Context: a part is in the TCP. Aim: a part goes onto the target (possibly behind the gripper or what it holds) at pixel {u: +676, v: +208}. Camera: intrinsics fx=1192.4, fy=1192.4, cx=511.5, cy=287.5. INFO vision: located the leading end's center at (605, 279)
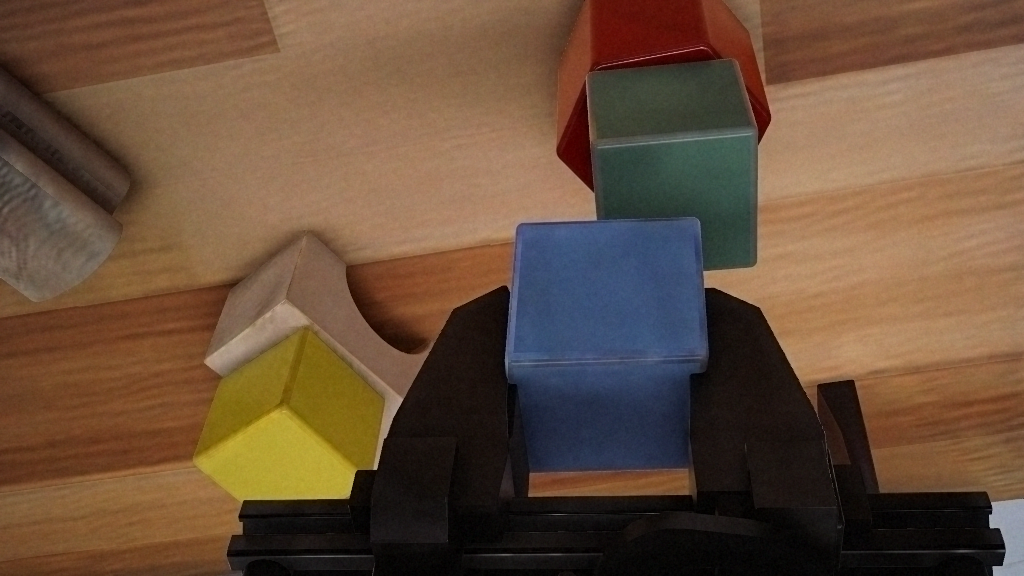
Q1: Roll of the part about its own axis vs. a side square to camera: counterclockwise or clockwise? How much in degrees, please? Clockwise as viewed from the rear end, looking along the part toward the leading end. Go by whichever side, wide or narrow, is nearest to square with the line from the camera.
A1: Clockwise, 4°

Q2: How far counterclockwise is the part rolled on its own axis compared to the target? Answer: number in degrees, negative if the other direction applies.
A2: -3

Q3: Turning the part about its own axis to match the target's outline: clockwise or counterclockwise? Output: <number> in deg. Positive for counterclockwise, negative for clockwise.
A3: 3

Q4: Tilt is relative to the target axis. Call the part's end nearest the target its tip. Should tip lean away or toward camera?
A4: away

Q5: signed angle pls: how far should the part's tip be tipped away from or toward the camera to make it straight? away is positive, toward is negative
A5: +12°
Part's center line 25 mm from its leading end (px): (615, 398)
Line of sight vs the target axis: 32°
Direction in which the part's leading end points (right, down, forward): [0.00, -0.73, 0.68]
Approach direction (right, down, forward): [0.02, -0.58, 0.81]
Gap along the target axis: 19.7 mm
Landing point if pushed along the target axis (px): (601, 216)
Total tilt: 12°
